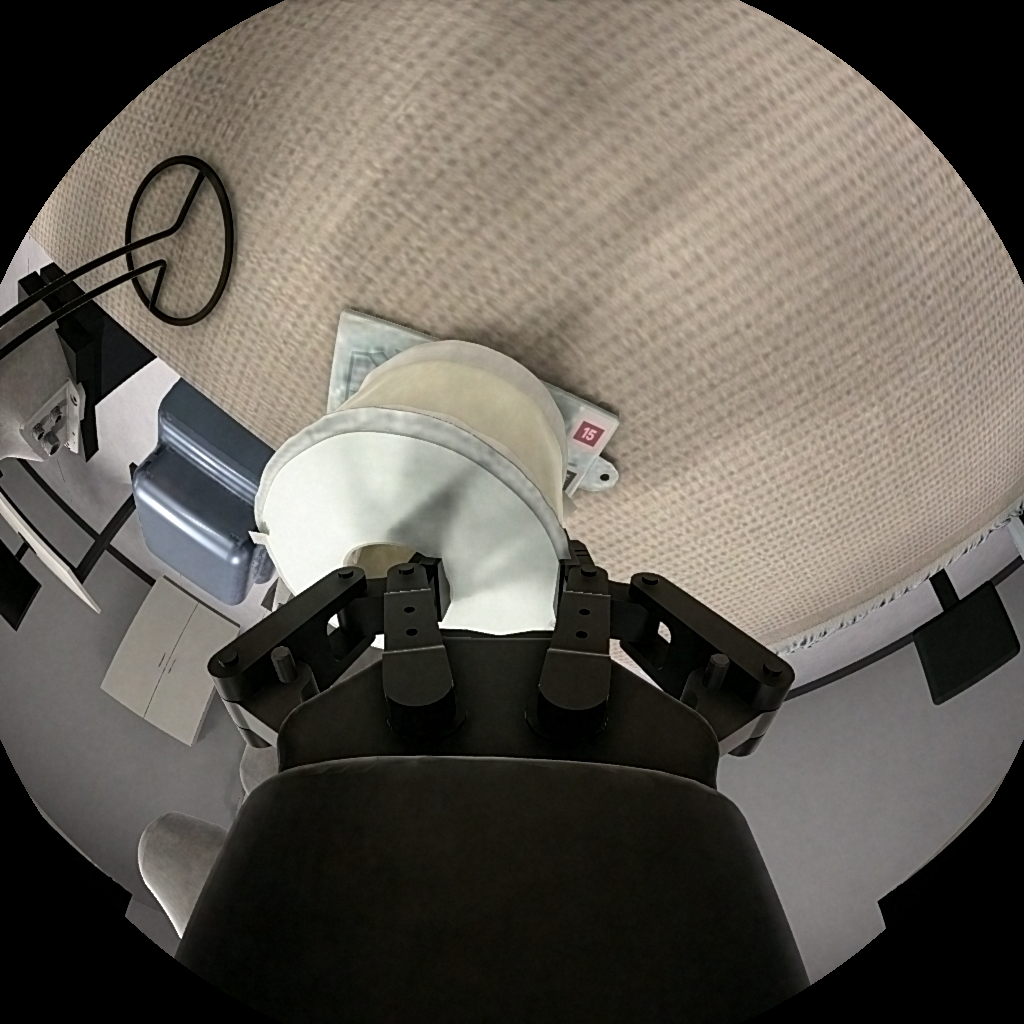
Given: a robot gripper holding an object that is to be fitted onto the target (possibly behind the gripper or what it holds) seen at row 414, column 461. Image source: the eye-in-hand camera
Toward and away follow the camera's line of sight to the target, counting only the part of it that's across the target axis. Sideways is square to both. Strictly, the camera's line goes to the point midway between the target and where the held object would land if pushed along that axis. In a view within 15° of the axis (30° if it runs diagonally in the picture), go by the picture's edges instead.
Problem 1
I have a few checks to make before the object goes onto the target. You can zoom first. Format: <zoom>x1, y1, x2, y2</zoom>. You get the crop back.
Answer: <zoom>160, 140, 750, 730</zoom>
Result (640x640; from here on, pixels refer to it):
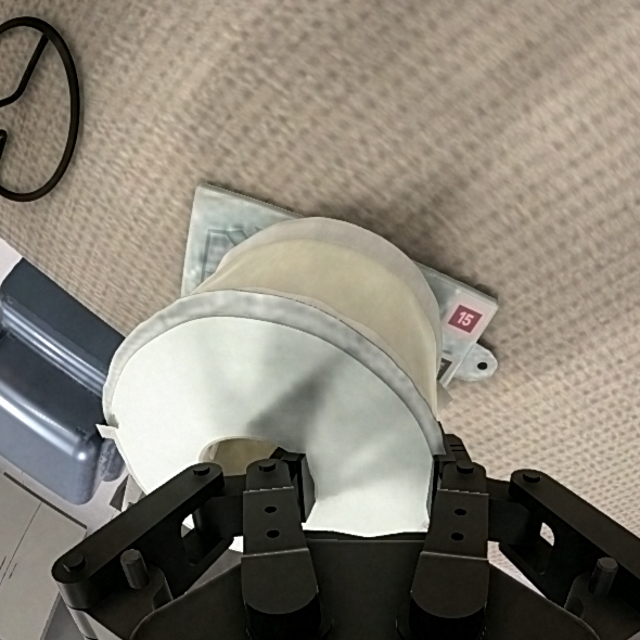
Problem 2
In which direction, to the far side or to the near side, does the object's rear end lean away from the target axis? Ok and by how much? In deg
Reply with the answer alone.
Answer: 7 degrees to the near side
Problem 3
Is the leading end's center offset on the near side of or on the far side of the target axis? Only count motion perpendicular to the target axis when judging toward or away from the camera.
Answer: far side
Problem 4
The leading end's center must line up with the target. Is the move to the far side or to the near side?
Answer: near side
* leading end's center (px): (312, 337)
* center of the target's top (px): (326, 297)
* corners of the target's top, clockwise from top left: (193, 185), (504, 305), (439, 397), (179, 301)
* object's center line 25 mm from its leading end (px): (299, 362)
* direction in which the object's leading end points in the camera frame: [0.11, -0.61, 0.79]
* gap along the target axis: 22.0 mm
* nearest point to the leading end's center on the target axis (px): (317, 319)
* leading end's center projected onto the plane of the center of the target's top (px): (322, 314)
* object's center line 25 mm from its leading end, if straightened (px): (299, 367)
